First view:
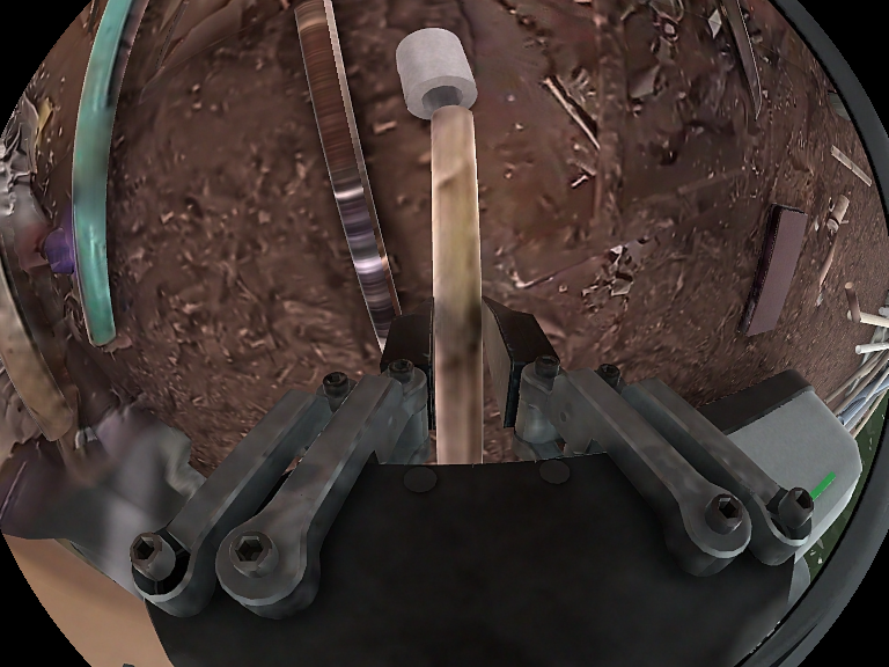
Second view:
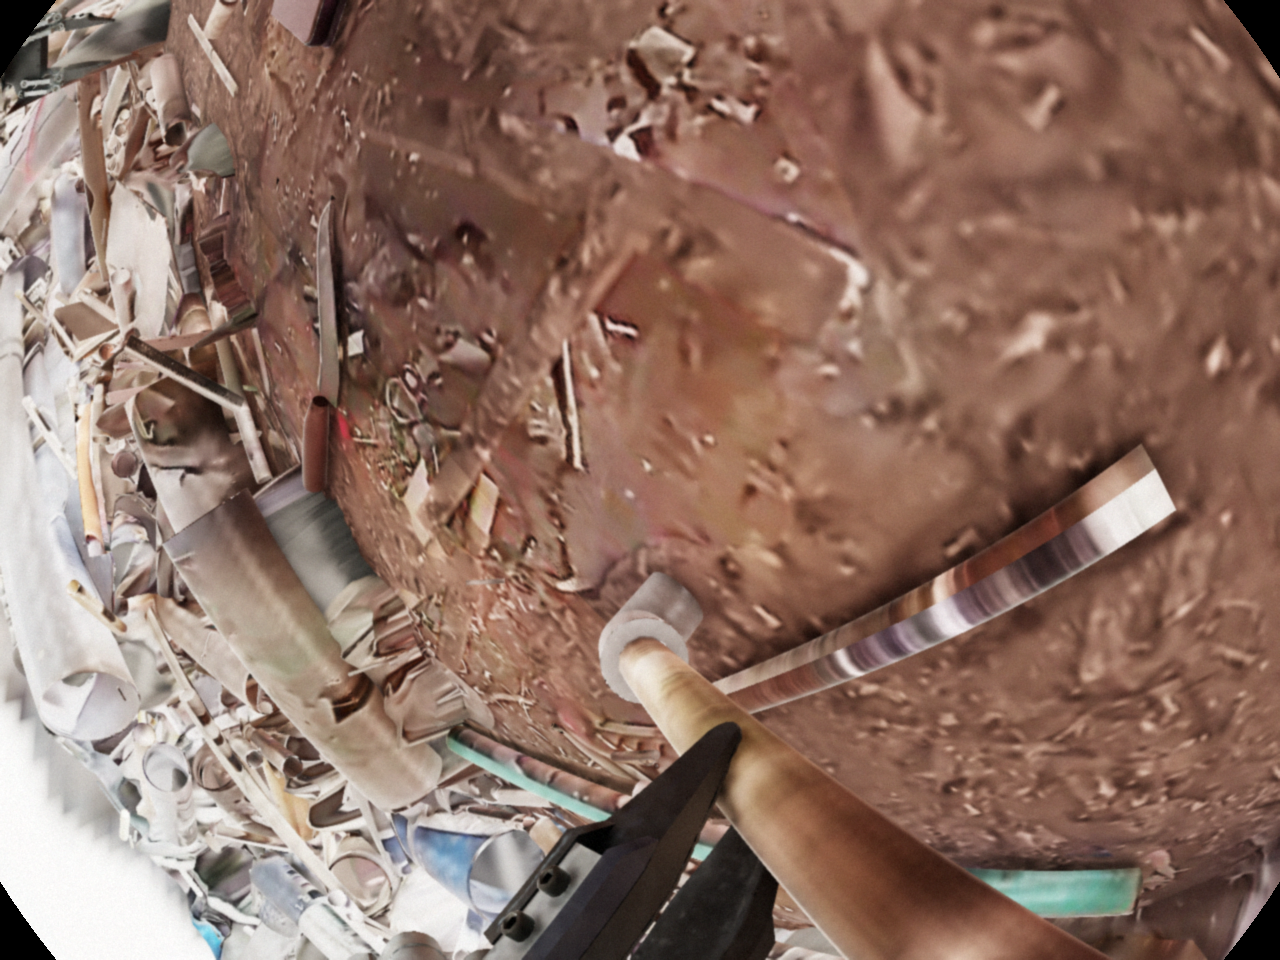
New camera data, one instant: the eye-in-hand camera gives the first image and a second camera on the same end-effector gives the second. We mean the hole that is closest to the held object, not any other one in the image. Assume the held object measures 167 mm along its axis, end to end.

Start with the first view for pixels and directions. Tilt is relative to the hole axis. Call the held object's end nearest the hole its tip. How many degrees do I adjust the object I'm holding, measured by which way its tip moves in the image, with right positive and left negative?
-10°
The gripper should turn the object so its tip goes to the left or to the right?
So the tip goes to the left.
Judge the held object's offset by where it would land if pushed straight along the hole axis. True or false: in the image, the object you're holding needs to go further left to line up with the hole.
True
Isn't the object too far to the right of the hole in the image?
Yes
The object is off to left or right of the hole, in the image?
Right
